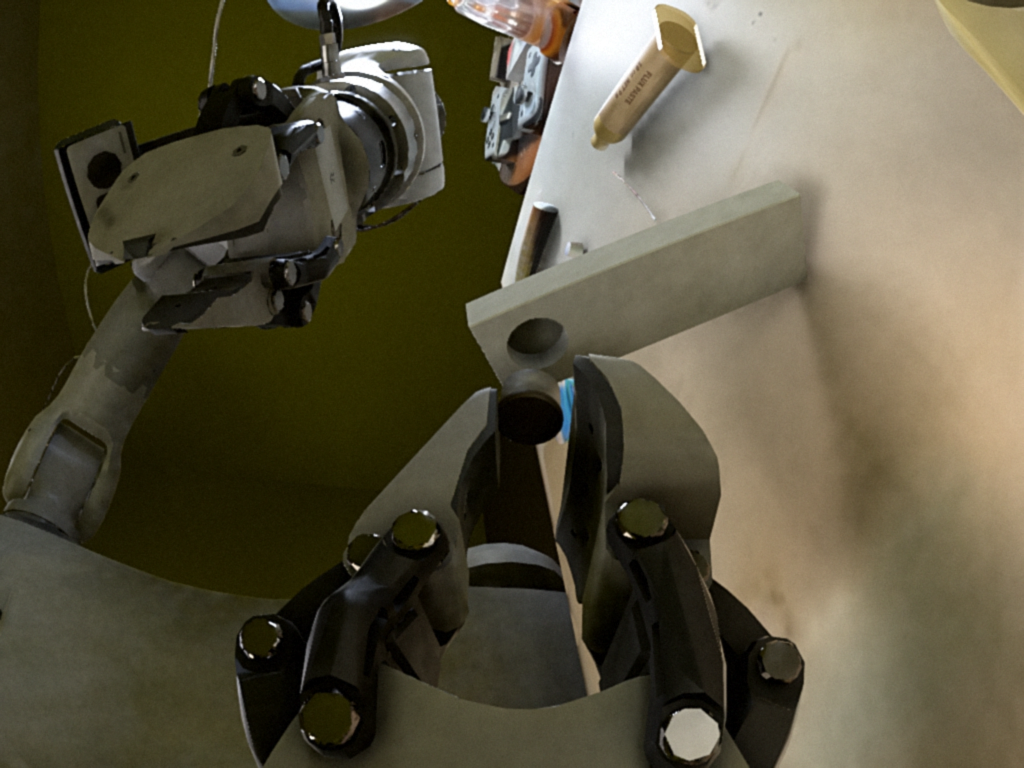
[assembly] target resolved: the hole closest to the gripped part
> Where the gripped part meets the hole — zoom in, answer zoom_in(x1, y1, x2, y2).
zoom_in(450, 310, 650, 510)
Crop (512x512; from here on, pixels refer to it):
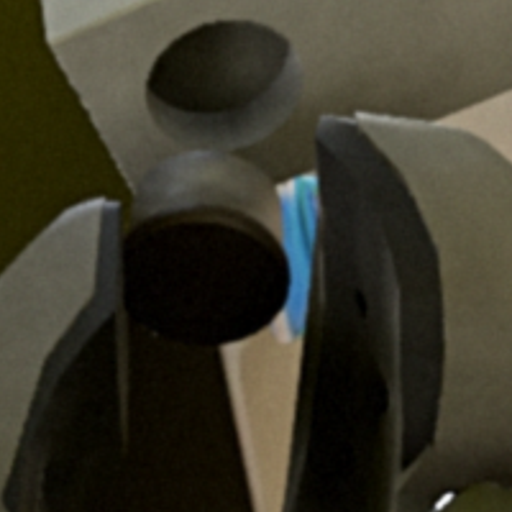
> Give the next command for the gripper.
Swing the gripped part's back end 11.3° right and 4.3° away from the camera, pivoting on its leading end. Move the gripped part 0.005 m right and 0.008 m toward the camera. Then push it straight in.
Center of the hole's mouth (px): (224, 87)
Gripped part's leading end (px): (207, 211)
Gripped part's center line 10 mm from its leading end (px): (202, 279)
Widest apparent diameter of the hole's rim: 160 px
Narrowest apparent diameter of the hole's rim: 128 px
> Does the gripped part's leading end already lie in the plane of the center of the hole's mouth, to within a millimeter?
No
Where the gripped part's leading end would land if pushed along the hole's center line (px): (193, 159)
